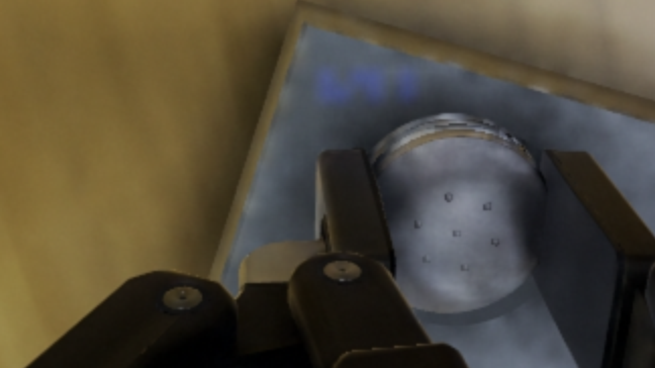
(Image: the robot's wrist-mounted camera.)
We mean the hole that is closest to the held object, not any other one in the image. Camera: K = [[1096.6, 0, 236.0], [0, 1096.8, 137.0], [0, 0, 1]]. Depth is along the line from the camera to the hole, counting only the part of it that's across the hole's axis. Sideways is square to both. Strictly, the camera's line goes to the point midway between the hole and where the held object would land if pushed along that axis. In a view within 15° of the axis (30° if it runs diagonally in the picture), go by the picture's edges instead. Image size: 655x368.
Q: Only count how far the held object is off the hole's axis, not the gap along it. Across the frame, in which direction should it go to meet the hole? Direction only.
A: right

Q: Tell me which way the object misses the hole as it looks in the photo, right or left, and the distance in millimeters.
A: Left, 0.7 millimeters

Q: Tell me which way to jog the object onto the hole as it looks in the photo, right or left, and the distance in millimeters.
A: Right, 0.7 millimeters

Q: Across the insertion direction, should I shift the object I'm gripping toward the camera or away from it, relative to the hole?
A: I should shift it away from the camera.
